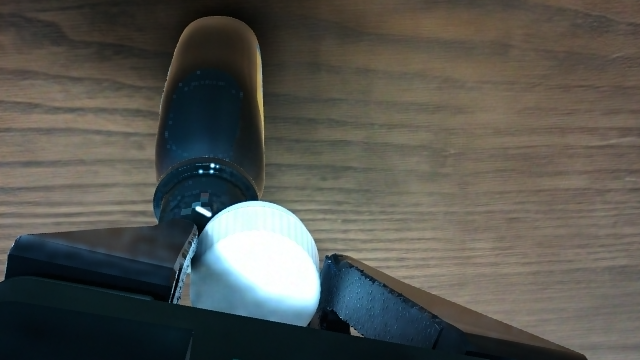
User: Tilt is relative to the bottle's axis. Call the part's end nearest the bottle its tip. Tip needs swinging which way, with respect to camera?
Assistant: Toward the camera.

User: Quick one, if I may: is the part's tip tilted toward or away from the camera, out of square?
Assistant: Away

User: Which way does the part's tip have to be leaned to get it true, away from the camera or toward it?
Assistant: Toward

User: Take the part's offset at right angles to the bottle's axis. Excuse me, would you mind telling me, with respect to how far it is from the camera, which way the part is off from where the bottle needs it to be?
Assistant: Too near the camera

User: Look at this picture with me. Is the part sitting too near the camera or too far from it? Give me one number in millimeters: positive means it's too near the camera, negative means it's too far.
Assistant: +2.5 mm

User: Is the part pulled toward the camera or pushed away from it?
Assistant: pulled

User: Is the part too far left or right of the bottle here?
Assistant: right

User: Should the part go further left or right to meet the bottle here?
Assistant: left

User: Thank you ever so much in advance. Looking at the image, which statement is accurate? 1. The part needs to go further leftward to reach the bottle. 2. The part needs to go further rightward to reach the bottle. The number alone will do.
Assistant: 1
